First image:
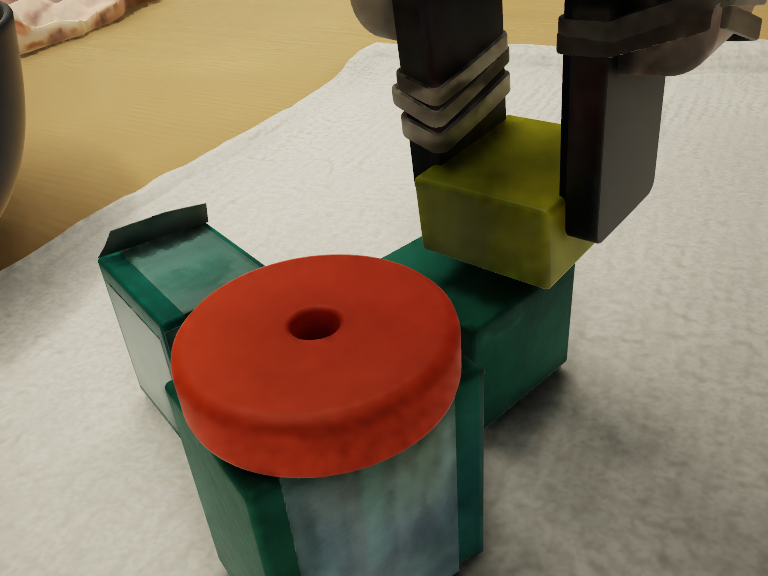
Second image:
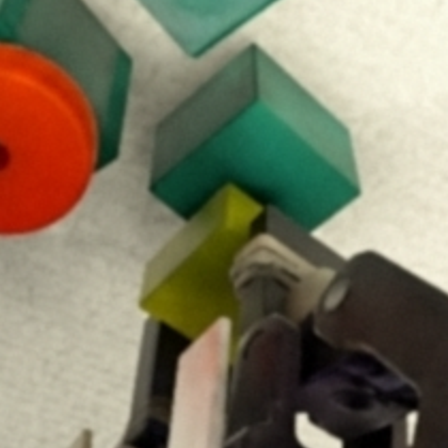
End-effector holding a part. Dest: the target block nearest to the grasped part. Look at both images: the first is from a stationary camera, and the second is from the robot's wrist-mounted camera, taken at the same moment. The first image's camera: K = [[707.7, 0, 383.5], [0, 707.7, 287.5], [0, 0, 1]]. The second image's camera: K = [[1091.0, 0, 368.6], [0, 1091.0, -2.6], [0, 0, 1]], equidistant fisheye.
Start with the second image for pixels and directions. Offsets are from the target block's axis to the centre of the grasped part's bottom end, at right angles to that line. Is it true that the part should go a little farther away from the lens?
No
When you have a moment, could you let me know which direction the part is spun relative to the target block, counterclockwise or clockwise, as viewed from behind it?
Counterclockwise
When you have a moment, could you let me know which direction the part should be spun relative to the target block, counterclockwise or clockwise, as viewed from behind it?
Clockwise
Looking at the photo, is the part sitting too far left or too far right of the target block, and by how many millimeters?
Too far left, 3.3 mm
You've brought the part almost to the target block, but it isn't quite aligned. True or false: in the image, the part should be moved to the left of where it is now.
False
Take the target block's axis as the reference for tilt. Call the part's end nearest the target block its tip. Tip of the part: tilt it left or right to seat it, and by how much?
Left by 3°
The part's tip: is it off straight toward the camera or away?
Away, by 4°.
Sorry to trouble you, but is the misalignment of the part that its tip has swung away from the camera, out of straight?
Yes
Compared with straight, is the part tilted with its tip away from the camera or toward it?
It's tilted with its tip away from the camera.
